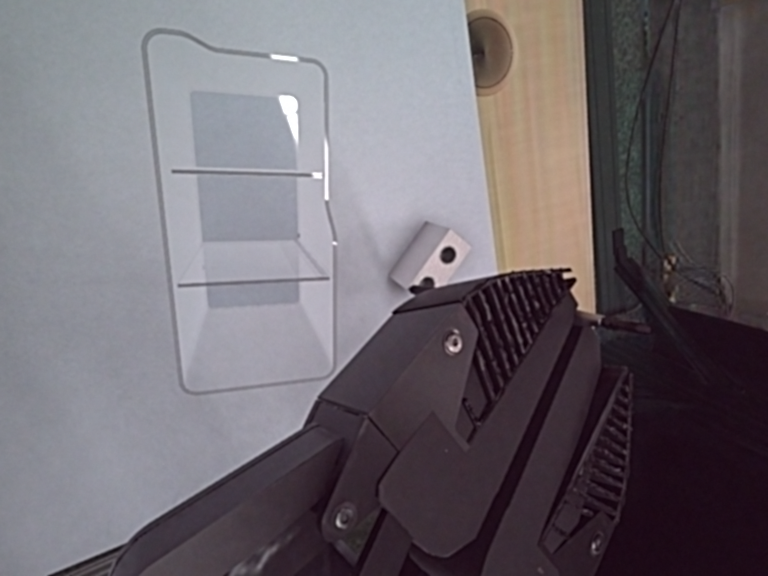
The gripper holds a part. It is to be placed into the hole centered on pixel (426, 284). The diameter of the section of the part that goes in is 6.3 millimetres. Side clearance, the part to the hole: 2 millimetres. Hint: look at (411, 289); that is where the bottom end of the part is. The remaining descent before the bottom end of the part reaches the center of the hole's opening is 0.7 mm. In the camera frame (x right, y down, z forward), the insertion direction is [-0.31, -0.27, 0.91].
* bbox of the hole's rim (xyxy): [418, 276, 434, 293]
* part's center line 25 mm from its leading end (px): (430, 292)
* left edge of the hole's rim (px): (418, 285)
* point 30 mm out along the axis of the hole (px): (449, 299)
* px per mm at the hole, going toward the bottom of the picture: 1.6
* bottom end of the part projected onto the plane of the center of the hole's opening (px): (411, 289)
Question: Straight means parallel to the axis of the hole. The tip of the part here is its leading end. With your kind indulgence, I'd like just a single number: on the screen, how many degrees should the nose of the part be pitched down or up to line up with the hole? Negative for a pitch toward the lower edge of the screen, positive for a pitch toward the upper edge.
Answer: +12°
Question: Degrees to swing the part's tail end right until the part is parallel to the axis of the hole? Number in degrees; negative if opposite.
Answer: -3
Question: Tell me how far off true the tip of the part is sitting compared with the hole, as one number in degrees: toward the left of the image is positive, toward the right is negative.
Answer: 3°
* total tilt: 12°
